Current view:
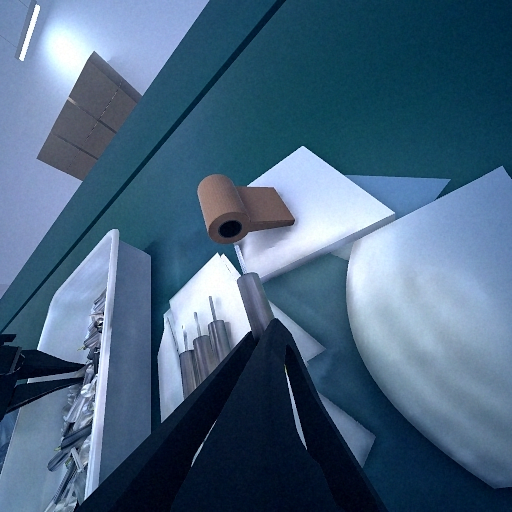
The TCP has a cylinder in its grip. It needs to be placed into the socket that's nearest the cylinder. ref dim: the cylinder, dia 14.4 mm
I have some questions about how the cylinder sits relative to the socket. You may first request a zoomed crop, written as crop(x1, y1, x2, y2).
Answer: crop(170, 200, 290, 320)
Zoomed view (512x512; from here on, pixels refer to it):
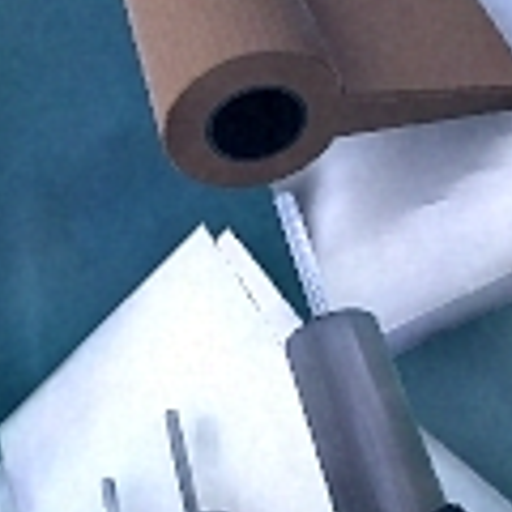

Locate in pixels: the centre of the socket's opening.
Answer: [257, 125]

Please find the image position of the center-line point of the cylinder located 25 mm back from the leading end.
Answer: [327, 325]

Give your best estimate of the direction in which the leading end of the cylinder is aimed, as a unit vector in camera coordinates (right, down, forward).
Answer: [-0.32, -0.79, 0.52]

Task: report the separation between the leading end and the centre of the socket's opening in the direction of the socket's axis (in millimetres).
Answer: 15.2

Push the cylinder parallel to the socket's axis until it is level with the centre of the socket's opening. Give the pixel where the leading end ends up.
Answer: [260, 133]

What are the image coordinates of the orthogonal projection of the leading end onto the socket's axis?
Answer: [280, 189]

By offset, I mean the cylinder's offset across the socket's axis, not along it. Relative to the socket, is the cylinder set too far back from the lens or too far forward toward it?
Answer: Too far back from the lens, 2.2 mm.

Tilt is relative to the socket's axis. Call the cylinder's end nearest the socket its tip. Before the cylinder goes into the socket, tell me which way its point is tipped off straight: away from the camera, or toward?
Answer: Toward

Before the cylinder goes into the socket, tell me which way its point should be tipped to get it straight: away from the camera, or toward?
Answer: Away
